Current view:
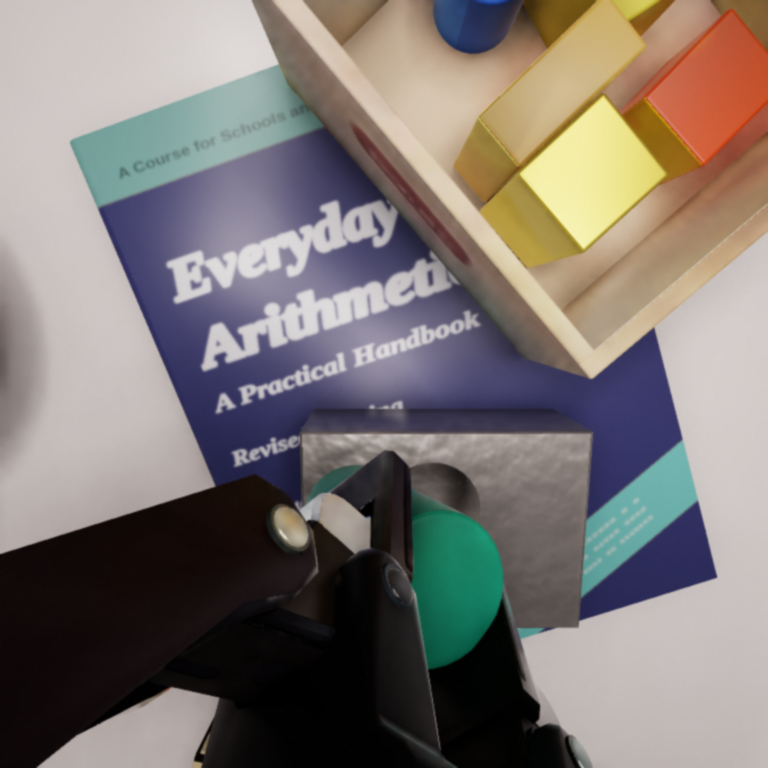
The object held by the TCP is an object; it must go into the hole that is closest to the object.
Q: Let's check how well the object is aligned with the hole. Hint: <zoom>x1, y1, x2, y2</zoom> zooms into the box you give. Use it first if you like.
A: <zoom>190, 308, 650, 768</zoom>
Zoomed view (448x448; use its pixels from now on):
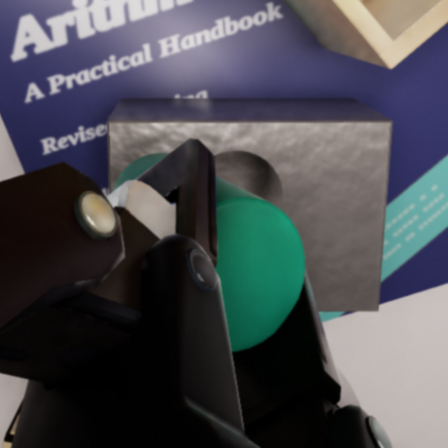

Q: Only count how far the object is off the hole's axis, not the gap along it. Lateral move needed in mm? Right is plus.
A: 25.4 mm

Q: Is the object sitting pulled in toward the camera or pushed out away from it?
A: Pulled in toward the camera, 4.2 mm.

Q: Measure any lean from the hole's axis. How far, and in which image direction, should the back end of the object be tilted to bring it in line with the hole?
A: 19° to the left

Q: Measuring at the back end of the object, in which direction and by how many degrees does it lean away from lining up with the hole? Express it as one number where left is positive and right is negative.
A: -19°

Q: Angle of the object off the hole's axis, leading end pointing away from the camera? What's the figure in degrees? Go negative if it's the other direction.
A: 8

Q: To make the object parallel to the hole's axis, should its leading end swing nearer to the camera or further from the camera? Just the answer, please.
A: Nearer
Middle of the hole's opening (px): (235, 196)
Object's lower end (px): (156, 199)
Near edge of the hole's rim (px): (232, 150)
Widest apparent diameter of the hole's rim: 96 px
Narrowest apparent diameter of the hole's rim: 90 px
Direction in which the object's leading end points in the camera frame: [-0.34, 0.01, 0.94]
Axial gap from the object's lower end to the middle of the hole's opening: 7.0 mm
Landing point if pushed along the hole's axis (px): (158, 190)
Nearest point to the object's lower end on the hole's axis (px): (237, 205)
